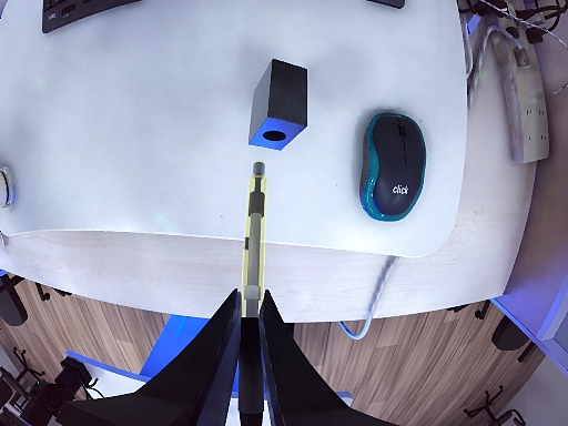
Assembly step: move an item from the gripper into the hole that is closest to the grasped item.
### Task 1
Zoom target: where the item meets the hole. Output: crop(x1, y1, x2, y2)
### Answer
crop(180, 90, 330, 240)
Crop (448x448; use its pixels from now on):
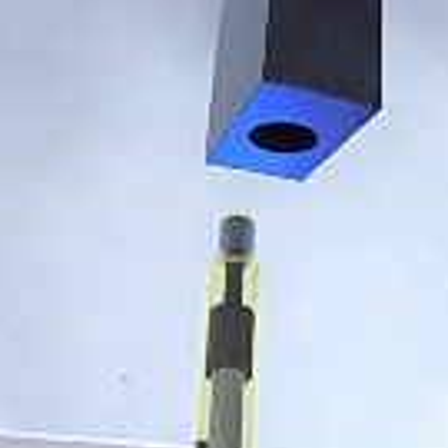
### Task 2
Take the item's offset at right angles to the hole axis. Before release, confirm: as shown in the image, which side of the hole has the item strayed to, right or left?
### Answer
Left
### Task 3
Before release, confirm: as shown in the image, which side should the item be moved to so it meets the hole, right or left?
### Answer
Right
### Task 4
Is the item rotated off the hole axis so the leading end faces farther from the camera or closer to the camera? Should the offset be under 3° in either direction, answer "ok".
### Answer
farther
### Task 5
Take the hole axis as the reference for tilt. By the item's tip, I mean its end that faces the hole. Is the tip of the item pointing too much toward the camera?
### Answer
No
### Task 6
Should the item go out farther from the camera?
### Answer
Yes
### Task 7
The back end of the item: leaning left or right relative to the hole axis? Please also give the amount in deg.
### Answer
1° right
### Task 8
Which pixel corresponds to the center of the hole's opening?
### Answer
(283,138)
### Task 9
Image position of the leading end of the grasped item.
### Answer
(238,220)
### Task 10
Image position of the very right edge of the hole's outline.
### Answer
(318,140)
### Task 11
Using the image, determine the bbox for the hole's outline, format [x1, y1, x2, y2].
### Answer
[247, 122, 318, 153]
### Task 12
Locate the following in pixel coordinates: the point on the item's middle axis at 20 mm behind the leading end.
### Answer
(231,315)
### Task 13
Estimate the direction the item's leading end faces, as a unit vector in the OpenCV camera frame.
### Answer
[0.00, -0.89, 0.45]
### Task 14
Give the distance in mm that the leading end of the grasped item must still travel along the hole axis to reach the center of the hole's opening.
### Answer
19.2 mm
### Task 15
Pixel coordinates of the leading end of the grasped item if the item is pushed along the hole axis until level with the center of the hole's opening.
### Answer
(245,125)
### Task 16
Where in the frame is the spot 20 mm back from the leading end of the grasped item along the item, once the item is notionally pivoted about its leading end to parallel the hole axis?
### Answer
(230,328)
